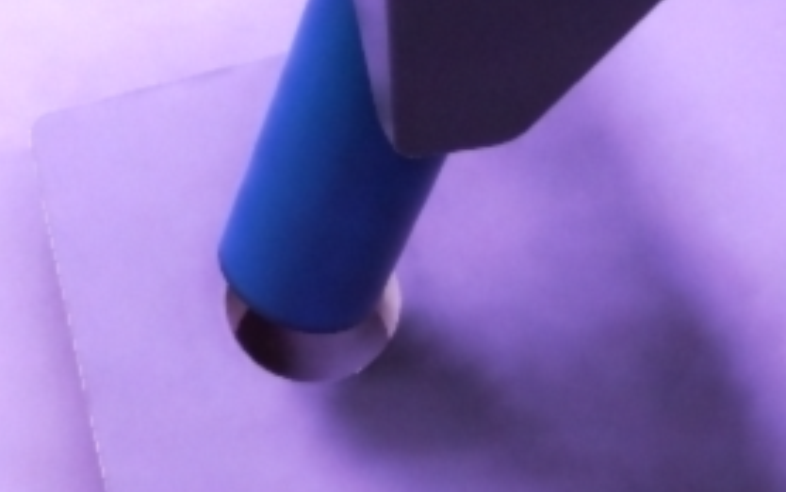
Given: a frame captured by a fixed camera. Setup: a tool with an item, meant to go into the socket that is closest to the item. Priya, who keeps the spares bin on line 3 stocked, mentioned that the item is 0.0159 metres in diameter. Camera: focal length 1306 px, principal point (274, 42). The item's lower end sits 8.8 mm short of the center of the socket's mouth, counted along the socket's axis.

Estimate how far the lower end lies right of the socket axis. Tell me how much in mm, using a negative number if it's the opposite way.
-1.4

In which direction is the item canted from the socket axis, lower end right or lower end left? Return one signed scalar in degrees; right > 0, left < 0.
-17

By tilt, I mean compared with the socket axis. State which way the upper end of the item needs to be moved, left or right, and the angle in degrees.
Left, 17 degrees

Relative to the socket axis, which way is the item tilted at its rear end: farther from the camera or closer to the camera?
farther

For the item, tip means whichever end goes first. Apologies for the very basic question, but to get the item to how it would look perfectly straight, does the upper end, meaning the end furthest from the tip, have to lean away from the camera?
No

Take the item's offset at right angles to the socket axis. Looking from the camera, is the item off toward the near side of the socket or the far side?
Near side
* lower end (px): (298, 271)
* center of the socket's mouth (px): (312, 298)
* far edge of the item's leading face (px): (291, 212)
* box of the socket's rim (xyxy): [226, 220, 399, 381]
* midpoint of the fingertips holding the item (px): (384, 48)
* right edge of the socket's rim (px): (399, 299)
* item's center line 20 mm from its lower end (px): (365, 110)
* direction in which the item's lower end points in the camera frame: [-0.28, 0.78, 0.56]
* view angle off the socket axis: 24 deg
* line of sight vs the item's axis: 47 deg
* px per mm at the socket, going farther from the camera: 9.3
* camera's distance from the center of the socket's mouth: 13.3 cm
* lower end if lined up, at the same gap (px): (313, 259)
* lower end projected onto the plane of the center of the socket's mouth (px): (298, 310)
